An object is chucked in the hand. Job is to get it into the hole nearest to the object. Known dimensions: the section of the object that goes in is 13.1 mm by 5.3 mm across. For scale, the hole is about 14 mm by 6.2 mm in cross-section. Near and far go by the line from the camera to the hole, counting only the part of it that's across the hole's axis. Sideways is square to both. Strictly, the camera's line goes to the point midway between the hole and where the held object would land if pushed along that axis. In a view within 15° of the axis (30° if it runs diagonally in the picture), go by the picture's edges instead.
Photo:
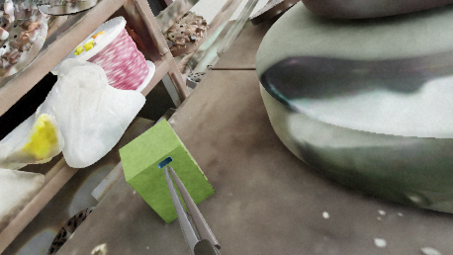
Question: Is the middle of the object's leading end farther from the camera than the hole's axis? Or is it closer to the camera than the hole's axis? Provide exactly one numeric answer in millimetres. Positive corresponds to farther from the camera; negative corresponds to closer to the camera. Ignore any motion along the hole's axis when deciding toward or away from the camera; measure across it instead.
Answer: -2.1

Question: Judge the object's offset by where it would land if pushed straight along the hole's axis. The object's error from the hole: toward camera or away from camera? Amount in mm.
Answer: Toward camera, 2.1 mm.

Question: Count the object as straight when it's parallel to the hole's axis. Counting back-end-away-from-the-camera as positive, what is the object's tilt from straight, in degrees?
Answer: 4 degrees

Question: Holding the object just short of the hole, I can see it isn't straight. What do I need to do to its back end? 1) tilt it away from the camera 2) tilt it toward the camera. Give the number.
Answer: 2
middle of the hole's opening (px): (164, 162)
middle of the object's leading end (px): (166, 167)
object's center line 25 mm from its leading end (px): (176, 187)
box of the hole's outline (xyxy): [156, 156, 172, 168]
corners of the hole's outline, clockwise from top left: (156, 164), (169, 156), (172, 160), (160, 168)
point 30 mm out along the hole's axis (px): (175, 184)
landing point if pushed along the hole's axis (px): (163, 161)
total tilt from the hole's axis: 4°
